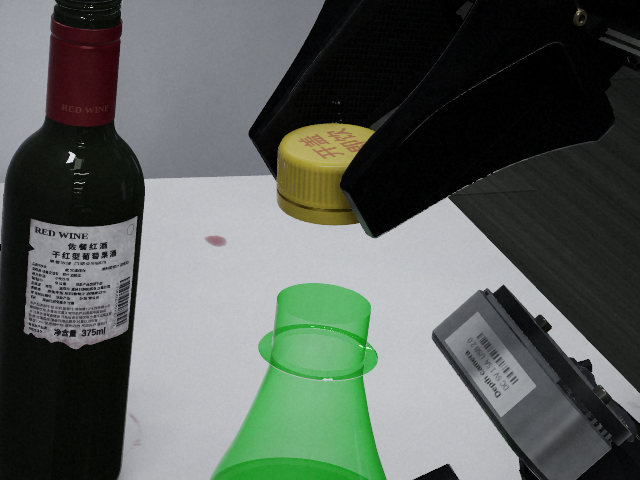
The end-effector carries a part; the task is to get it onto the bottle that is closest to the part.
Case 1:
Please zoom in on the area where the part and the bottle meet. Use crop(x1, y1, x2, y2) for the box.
crop(210, 100, 510, 400)
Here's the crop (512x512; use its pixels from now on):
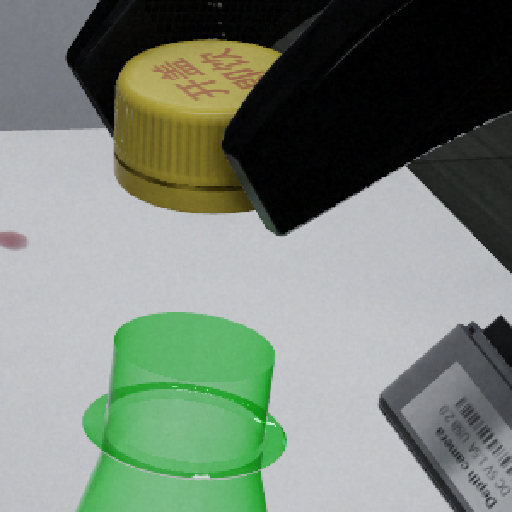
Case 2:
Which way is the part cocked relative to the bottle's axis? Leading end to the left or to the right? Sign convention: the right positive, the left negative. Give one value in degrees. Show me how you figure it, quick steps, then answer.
Leading end at [210, 171]
10 mm back along its center line: [211, 114]
If it were straight, that would be at [217, 112]
The difference has a component of 6.0 px to the left
At about 6.4 px/mm, that's 6.0 / 6.4 = 0.9 mm
Its back end leans asin(0.9 / 10) = 5° that way, so its leading end points to the right
Answer: 5
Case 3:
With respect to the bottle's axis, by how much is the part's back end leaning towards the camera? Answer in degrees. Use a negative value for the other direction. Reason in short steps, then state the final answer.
If it were straight, the part would be seen about 68° from end-on
It's seen about 65° from end-on
Its back end leans 68 - 65 = 3° nearer to the camera, so its leading end points further from the camera
Answer: 3
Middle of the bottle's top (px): [194, 346]
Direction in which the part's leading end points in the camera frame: [-0.01, 0.90, 0.44]
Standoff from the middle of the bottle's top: 30.2 mm
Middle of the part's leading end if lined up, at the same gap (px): [215, 173]
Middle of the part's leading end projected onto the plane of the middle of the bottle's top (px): [190, 345]
